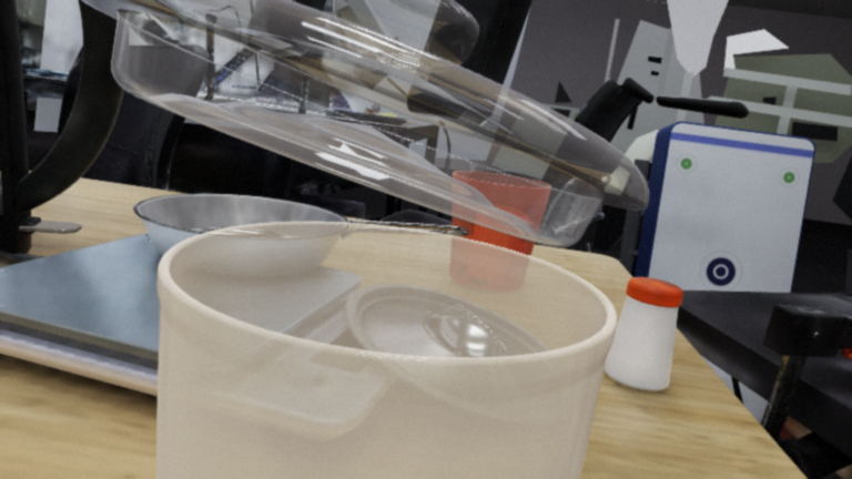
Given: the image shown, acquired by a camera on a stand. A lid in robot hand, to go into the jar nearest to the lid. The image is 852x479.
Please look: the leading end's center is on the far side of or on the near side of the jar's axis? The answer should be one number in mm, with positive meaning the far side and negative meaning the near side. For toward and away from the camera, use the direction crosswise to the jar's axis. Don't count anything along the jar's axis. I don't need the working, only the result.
-16.1
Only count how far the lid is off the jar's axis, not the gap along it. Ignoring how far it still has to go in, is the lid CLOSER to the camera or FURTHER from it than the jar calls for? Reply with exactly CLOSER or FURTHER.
CLOSER
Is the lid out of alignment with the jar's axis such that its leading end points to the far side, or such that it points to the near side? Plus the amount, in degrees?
5 deg to the near side
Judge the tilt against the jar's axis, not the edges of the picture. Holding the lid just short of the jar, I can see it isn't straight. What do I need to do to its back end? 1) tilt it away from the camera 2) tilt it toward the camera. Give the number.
2
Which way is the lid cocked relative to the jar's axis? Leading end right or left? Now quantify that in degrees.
13 deg left
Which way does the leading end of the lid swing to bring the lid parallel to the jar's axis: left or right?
Right
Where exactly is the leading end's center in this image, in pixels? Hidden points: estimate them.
(354, 171)
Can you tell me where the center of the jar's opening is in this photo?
(394, 269)
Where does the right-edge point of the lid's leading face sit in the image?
(561, 246)
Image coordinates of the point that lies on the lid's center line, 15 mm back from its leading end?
(384, 86)
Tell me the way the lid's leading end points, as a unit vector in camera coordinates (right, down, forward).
[-0.34, 0.93, 0.10]
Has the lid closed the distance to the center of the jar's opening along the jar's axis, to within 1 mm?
No
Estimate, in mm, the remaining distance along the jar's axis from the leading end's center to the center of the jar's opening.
20.9 mm
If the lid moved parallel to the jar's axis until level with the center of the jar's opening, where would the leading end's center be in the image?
(342, 288)
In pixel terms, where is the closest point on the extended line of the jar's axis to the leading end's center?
(407, 167)
